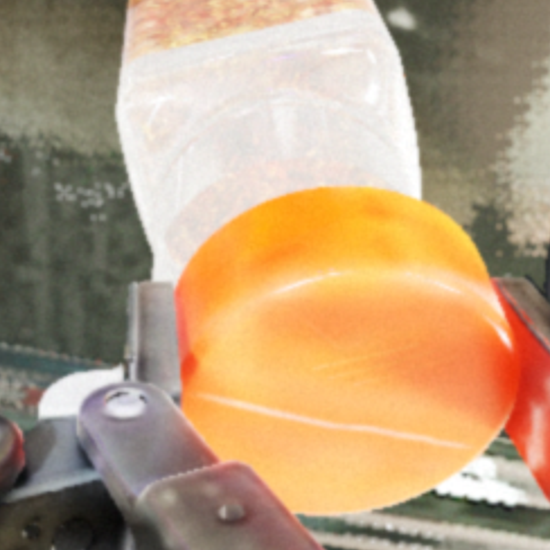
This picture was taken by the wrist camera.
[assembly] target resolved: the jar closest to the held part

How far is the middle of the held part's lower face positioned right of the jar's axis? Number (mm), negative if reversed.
+4.8
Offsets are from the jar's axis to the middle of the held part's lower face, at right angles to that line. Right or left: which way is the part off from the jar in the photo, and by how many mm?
Right, 4.8 mm
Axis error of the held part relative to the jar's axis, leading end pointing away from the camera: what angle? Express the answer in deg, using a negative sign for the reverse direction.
-4
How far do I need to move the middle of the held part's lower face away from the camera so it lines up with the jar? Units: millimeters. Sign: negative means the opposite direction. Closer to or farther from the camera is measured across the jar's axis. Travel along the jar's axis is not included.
-3.7
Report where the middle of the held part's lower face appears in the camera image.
(327, 314)
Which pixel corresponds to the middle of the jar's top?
(293, 281)
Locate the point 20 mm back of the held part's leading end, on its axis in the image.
(346, 399)
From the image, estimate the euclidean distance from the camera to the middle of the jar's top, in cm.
17.4 cm
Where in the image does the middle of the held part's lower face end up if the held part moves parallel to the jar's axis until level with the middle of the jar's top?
(322, 293)
